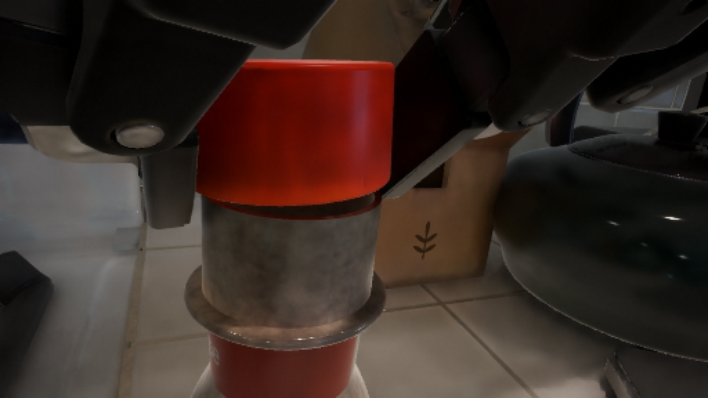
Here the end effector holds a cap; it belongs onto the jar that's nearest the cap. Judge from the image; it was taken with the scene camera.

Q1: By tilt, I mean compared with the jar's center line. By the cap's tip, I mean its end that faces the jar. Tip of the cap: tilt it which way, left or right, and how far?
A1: 4.7° to the left
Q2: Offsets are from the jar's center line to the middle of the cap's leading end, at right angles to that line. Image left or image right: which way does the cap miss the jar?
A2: Image left
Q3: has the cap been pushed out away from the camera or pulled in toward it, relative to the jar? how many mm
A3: pushed out away from the camera, 2.2 mm
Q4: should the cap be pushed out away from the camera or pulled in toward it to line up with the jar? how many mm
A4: pulled in toward the camera, 2.2 mm
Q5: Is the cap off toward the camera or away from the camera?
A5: away from the camera
